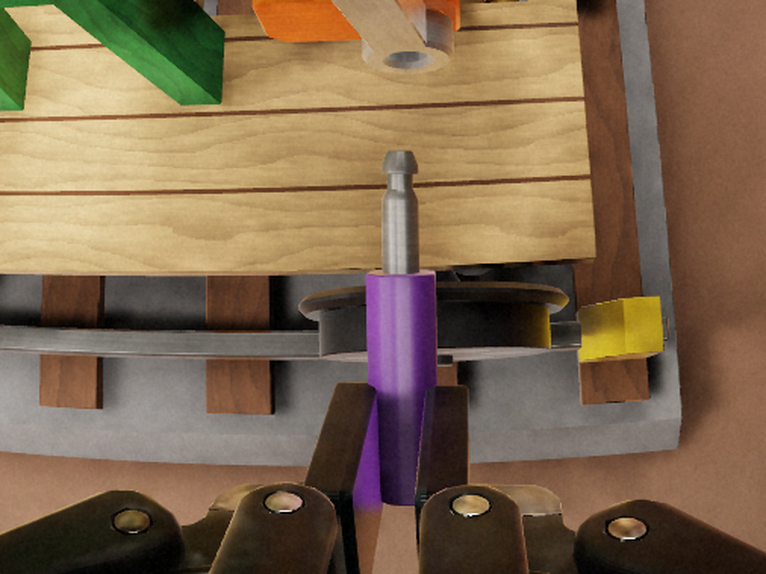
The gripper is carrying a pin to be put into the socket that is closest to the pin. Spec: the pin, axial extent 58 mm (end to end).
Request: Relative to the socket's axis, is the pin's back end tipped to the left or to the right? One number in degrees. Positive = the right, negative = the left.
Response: -1
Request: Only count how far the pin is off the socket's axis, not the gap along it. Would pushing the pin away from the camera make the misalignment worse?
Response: Yes
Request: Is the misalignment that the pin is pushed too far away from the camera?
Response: Yes
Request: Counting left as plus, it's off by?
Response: 1.7 mm
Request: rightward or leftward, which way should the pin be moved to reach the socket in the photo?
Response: rightward
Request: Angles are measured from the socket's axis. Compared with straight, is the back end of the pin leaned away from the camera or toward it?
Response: Away from the camera
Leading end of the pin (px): (399, 150)
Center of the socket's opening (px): (407, 60)
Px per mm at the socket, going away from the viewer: 2.1
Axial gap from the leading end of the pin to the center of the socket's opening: 14.2 mm
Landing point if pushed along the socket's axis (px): (397, 67)
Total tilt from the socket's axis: 13 degrees
